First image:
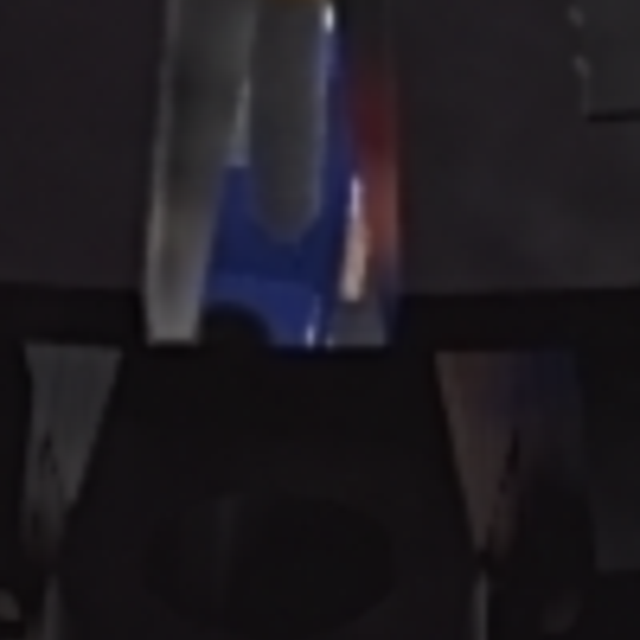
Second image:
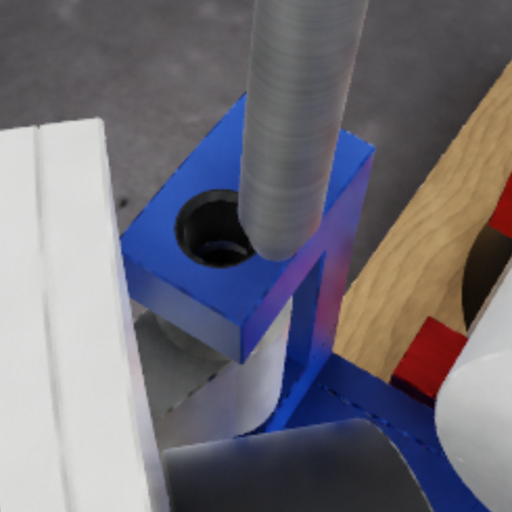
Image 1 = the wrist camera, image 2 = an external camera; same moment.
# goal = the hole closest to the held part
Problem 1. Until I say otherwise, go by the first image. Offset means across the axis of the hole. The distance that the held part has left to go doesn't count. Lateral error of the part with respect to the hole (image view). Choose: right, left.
Right

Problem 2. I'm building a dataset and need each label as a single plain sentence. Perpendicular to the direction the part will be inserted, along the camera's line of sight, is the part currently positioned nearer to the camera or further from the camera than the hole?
It is positioned further from the camera.

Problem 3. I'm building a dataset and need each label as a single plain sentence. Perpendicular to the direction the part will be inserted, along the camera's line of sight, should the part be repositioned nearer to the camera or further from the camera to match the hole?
It should be repositioned nearer to the camera.
